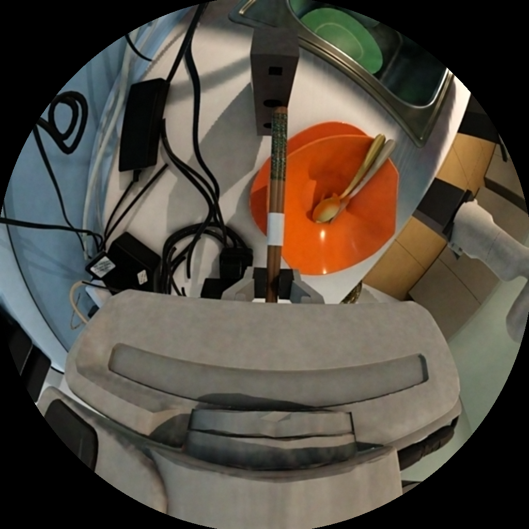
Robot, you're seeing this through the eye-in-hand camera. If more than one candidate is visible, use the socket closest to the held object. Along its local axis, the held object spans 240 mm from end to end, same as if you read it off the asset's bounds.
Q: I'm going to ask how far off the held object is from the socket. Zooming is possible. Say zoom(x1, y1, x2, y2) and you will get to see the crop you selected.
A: zoom(210, 80, 310, 180)
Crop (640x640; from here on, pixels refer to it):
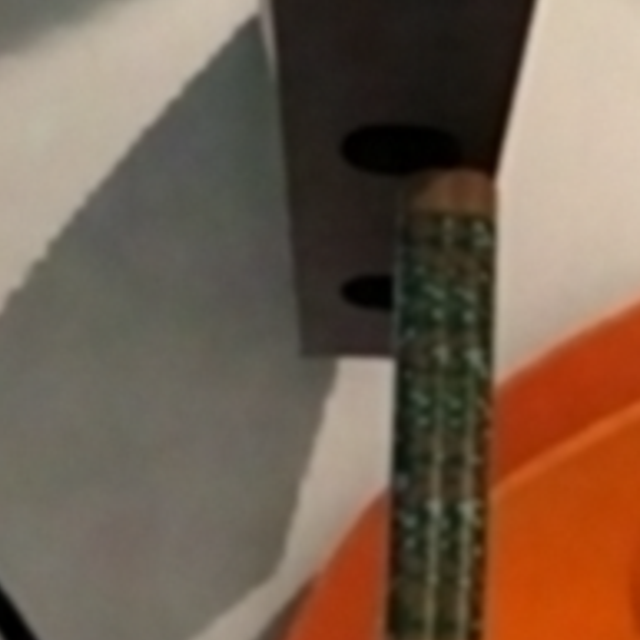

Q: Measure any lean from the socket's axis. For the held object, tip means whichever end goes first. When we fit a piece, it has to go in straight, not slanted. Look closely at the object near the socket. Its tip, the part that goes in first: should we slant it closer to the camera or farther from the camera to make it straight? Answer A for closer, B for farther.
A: A

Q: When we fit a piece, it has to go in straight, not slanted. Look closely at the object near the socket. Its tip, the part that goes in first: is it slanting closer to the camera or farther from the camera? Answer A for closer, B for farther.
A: B

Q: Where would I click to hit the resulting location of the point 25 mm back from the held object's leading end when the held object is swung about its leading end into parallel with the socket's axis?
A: [445, 332]

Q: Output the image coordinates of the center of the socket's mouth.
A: [401, 151]

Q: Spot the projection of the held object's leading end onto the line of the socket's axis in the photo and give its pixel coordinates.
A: [400, 179]

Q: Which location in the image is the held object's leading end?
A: [449, 188]

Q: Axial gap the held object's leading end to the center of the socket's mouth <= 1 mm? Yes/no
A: No

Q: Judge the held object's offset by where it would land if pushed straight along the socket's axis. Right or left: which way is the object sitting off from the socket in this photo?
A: right

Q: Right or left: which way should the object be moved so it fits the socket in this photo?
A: left

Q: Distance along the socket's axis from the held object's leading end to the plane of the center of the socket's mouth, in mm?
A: 5 mm

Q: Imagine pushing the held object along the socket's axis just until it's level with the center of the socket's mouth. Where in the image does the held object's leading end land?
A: [449, 159]

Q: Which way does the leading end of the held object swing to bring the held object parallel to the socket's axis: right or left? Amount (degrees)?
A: 0 degrees

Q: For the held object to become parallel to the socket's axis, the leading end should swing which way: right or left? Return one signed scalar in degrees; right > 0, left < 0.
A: 0

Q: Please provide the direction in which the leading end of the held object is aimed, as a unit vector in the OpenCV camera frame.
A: [0.05, -0.99, -0.10]

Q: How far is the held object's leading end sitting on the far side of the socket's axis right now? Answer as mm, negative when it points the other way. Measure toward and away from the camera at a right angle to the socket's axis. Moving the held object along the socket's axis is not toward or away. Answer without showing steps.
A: 2

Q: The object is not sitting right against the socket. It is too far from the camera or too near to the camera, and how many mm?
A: Too far from the camera, by 2 mm.

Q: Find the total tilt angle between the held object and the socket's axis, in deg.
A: 7
